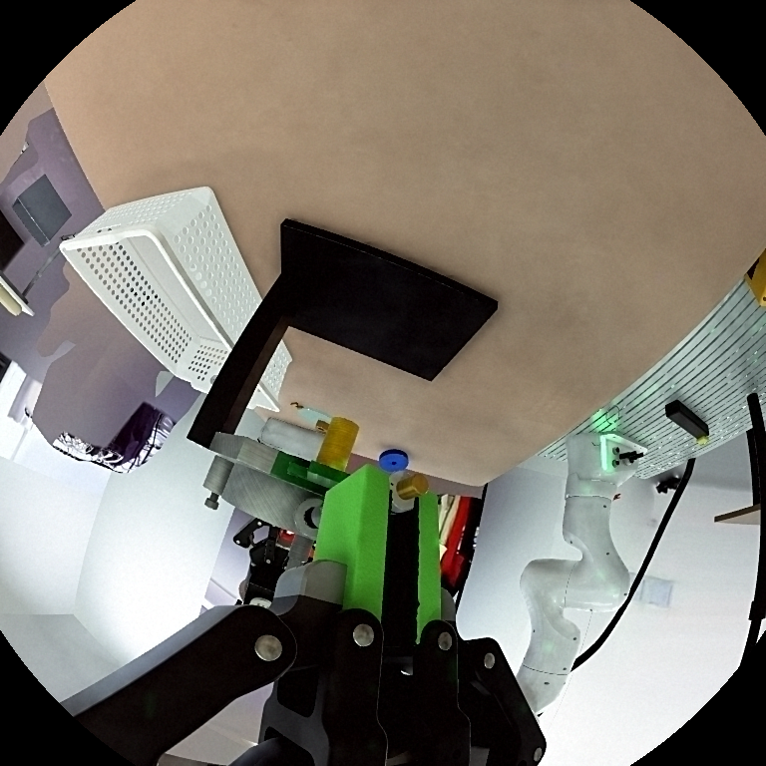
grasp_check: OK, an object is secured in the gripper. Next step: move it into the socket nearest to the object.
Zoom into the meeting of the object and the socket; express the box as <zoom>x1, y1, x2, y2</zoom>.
<zoom>270, 470, 370, 570</zoom>
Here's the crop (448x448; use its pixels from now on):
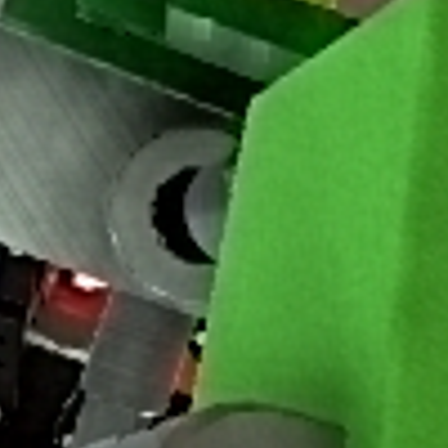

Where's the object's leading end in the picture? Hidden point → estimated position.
[232, 213]

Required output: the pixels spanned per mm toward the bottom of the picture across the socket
8.9

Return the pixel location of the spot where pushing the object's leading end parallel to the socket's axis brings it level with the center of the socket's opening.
[219, 211]

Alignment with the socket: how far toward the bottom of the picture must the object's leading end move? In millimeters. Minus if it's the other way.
1

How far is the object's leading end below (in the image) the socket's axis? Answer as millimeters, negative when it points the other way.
-1

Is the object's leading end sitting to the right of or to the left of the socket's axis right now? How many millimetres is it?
2 mm right

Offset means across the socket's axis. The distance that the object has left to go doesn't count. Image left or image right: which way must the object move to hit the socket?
Image left

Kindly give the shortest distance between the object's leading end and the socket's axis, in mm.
2
